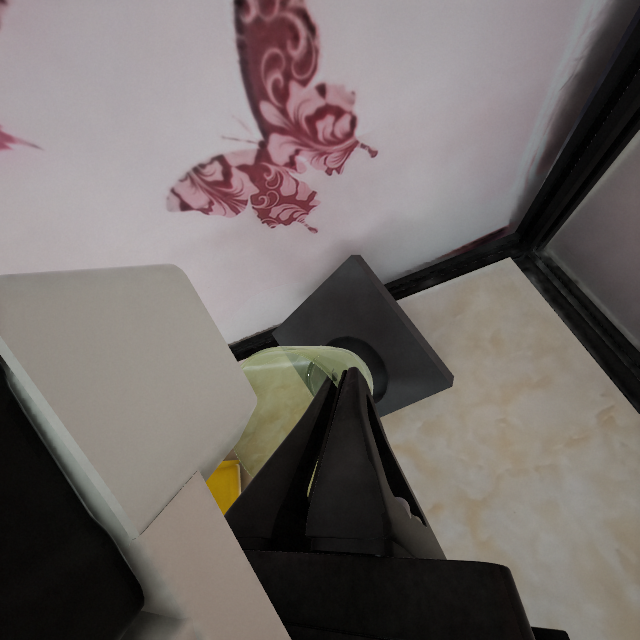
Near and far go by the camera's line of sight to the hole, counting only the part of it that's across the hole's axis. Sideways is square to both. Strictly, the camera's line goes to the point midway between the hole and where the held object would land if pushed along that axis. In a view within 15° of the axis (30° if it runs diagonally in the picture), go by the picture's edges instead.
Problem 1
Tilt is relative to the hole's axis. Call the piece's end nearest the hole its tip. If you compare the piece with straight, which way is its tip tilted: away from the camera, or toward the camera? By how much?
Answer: Away from the camera, 13 degrees
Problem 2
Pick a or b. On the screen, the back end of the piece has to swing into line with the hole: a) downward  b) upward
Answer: a
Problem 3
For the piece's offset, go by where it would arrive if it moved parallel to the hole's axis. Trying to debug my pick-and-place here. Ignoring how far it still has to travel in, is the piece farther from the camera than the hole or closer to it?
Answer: Farther
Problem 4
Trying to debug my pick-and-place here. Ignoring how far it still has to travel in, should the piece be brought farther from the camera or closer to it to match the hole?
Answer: Closer
